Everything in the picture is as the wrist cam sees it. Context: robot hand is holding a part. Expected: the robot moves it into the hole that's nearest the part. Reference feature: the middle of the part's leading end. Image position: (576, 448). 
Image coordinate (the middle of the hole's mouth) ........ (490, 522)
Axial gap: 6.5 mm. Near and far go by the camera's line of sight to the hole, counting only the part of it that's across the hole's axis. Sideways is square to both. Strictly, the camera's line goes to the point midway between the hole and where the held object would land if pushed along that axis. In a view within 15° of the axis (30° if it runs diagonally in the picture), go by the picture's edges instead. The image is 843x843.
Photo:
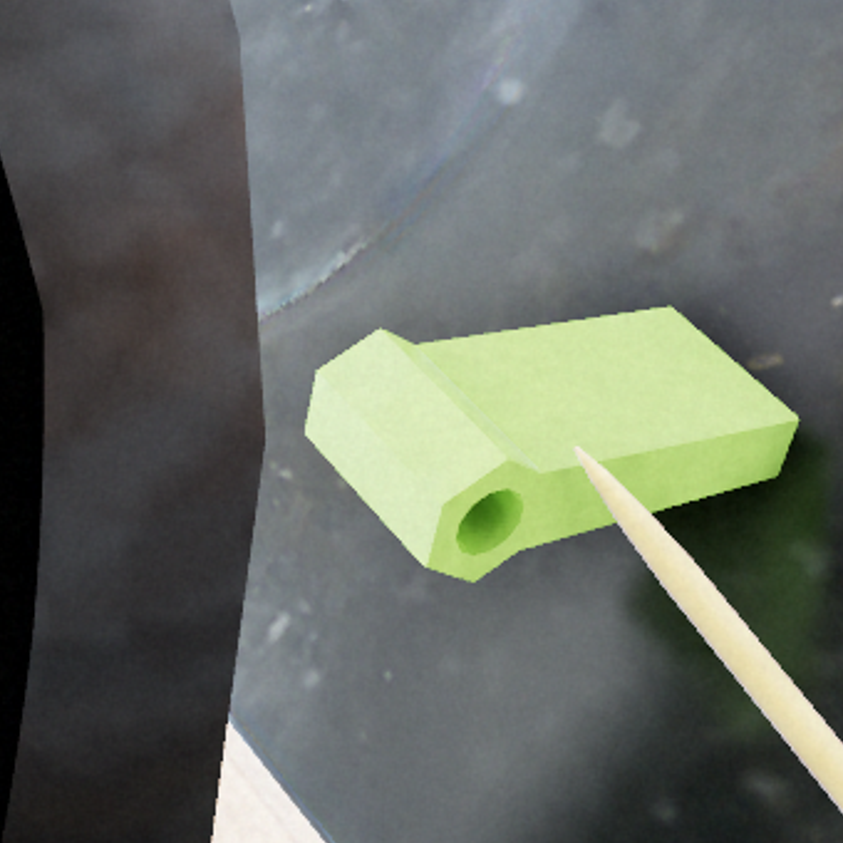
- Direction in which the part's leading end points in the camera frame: [-0.49, -0.64, 0.58]
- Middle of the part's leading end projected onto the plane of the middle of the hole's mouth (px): (543, 416)
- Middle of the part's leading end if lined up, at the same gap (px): (521, 555)

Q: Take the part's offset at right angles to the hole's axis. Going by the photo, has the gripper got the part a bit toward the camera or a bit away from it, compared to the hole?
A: A bit toward the camera, 7.5 mm.

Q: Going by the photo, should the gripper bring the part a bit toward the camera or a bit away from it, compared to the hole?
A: A bit away from the camera, 7.5 mm.

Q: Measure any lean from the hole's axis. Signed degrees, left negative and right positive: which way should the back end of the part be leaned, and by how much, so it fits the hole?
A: +4.5°

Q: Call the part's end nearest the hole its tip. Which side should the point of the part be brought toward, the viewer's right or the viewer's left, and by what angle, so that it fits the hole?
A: The viewer's left, 4.5°

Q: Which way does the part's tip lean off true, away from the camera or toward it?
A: Away
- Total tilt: 5.6 degrees
